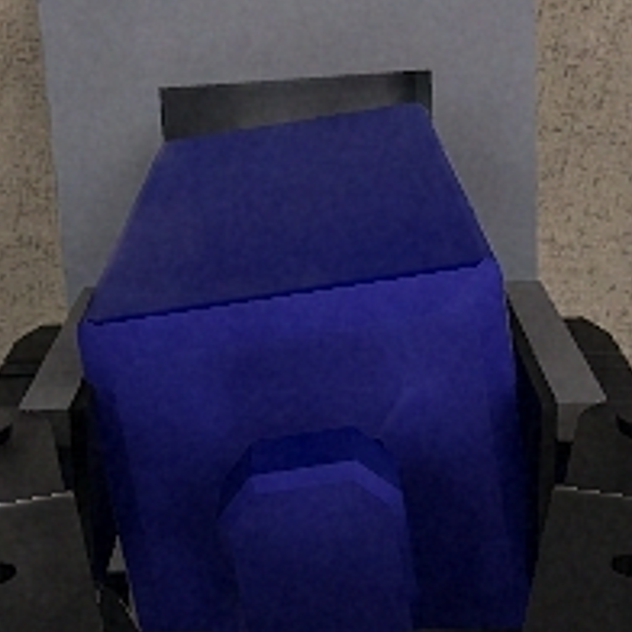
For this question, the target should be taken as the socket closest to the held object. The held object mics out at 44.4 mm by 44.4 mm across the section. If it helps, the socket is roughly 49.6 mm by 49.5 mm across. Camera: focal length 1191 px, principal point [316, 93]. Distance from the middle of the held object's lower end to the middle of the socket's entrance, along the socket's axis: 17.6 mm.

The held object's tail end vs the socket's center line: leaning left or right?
left

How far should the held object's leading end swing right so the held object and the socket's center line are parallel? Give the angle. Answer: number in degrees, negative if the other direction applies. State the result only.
-6

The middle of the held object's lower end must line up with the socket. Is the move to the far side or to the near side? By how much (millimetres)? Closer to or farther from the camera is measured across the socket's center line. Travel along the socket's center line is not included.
near side, 1 mm

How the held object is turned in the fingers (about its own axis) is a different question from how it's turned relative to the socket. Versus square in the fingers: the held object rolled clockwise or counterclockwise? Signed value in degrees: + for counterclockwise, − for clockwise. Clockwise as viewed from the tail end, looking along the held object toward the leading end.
8

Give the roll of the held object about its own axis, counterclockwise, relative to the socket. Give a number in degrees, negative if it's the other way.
6
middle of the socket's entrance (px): [303, 209]
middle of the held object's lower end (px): [312, 246]
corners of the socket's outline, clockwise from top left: [157, 87], [431, 67], [439, 323], [177, 348]
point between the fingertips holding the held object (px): [314, 369]
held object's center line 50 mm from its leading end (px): [316, 374]
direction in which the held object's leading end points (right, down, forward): [-0.01, -0.20, 0.98]
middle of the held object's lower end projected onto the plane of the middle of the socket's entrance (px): [300, 215]
